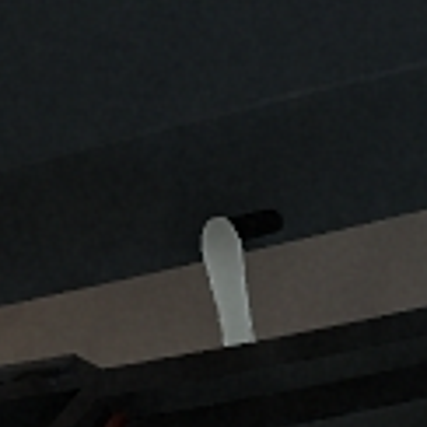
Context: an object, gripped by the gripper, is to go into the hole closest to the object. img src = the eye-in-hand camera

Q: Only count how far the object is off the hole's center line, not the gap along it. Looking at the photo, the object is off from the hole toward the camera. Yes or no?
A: Yes
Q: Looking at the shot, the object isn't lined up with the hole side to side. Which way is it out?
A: Left
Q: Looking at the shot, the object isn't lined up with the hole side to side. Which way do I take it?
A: Right
